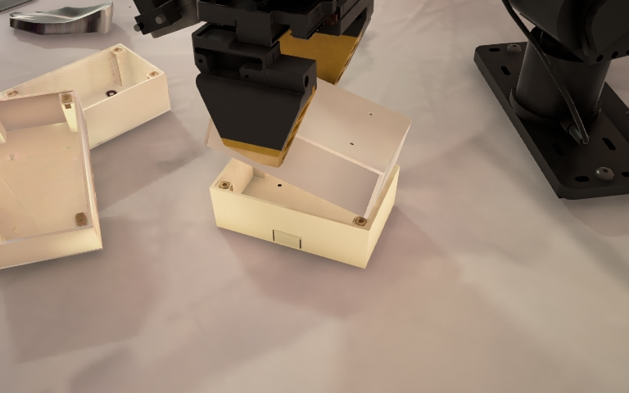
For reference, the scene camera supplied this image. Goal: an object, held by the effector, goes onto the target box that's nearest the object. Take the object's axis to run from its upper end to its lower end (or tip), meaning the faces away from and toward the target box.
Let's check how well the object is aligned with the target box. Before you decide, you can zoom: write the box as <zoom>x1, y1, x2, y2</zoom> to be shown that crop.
<zoom>80, 10, 460, 390</zoom>
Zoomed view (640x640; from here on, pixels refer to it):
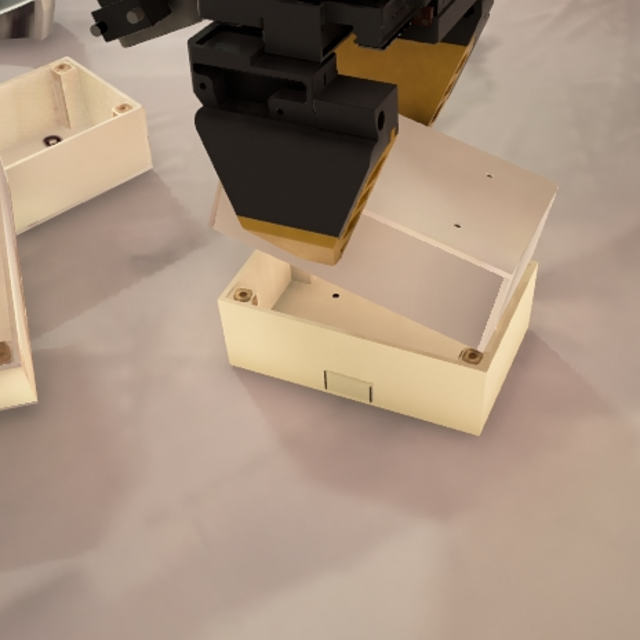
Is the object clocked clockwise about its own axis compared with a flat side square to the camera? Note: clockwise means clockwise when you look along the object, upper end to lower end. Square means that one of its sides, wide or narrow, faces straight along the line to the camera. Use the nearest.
Yes
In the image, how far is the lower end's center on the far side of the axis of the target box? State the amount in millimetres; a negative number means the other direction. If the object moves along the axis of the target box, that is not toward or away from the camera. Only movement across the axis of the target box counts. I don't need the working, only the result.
-3.1
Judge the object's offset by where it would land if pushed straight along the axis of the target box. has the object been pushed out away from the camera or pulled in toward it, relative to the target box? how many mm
pulled in toward the camera, 3.1 mm
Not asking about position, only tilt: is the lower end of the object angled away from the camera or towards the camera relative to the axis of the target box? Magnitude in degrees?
Towards, 1°
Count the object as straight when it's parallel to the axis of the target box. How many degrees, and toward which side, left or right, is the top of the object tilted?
15 degrees, right
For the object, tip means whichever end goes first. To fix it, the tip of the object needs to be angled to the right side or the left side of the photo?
It needs to be angled to the right side.
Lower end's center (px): [377, 242]
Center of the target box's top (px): [380, 280]
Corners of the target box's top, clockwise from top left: [291, 202], [539, 261], [486, 373], [216, 300]
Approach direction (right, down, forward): [0.00, 0.74, 0.67]
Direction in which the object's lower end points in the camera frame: [-0.25, 0.73, 0.64]
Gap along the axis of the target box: 21.9 mm
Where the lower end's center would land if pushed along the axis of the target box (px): [377, 285]
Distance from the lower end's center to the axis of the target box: 3.3 mm
